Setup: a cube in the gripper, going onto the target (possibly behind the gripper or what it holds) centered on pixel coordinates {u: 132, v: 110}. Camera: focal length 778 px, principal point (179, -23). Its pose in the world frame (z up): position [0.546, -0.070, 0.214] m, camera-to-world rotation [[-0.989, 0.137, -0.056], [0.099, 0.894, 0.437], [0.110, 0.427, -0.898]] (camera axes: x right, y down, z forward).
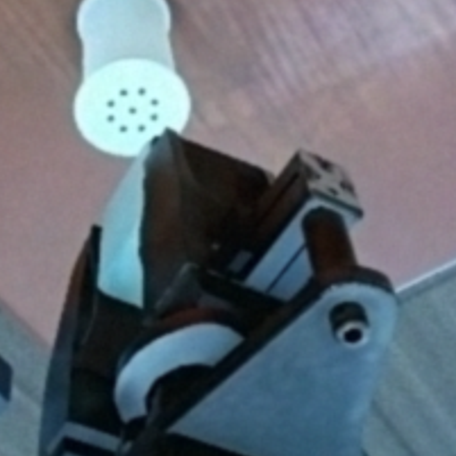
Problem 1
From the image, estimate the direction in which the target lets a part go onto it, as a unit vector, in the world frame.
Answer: [0.00, 0.00, -1.00]
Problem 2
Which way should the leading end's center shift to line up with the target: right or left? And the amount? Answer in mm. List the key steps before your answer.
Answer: Leading end at (172, 192), target at (132, 110)
Gap along the axis ≈ 24.9 mm
Pushed straight on, it lands at (162, 127)
Its miss has a component of 27.7 px right
Scale that way ≈ 3.9 px/mm
Offset = 27.7 / 3.9 = 7.1 mm
Final answer: left, 7.1 mm
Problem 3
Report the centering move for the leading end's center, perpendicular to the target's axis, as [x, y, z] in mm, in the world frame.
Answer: [7.0, -6.6, 0.0]
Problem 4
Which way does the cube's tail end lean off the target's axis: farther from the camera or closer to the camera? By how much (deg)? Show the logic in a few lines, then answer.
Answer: If it were straight, the cube would be seen about 41° from end-on
It's seen about 41° from end-on
Its tail end leans 41 - 41 = 0°
Final answer: 0°
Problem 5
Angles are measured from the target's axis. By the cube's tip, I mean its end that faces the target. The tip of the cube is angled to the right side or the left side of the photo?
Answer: It is angled to the right side.
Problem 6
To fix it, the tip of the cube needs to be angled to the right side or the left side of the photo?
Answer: It needs to be angled to the left side.
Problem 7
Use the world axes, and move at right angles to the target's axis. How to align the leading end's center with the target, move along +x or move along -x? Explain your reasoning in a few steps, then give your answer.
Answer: Move right ≈ -7.1 mm, along [-1.00, 0.01, 0.00]
Move farther from the camera ≈ -6.5 mm, along [0.01, 1.00, 0.00]
x: -7.1 × -1.0 + -6.5 × 0.01 = 7.0 mm
Final answer: +x
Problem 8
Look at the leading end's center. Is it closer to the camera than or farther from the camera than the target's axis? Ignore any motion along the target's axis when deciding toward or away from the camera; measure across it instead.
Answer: farther
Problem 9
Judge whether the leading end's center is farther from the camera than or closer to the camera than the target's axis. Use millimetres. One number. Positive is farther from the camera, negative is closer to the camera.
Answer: +6.5
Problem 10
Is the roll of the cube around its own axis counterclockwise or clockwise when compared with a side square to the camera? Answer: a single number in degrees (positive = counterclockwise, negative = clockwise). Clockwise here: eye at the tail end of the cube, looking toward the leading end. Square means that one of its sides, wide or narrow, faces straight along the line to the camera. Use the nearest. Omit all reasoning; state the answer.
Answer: -28
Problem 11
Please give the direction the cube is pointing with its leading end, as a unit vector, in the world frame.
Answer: [-0.08, 0.01, -1.00]
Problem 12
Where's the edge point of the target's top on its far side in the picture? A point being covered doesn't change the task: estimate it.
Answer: (138, 157)
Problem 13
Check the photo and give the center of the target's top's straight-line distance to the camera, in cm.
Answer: 20.1 cm
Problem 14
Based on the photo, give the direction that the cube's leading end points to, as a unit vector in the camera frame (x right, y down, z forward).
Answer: [-0.03, -0.43, 0.90]
